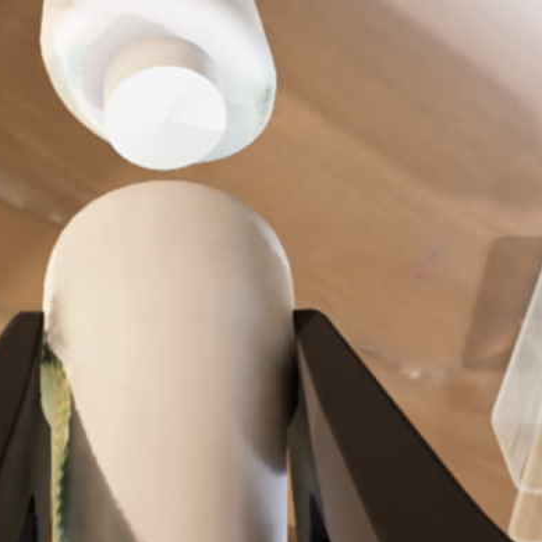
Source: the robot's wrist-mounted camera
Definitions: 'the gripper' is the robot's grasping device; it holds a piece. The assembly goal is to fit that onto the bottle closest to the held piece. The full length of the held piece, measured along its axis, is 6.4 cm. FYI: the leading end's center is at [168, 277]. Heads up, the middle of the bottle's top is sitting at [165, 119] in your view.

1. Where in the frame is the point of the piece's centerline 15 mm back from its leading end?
[167, 400]
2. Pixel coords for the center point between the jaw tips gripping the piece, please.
[168, 361]
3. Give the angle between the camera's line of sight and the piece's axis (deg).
42
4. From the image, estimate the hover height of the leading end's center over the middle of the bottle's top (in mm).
32.2
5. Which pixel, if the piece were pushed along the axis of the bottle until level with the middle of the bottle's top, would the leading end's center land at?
[153, 100]
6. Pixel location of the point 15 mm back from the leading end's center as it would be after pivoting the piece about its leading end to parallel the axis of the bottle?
[179, 398]
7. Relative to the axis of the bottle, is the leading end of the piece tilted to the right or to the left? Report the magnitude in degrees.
4° right
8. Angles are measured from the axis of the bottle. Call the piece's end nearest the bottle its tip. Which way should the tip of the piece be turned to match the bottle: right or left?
Left
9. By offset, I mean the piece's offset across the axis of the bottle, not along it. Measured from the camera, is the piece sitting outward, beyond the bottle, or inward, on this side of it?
Inward
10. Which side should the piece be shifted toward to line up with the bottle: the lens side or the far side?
the far side
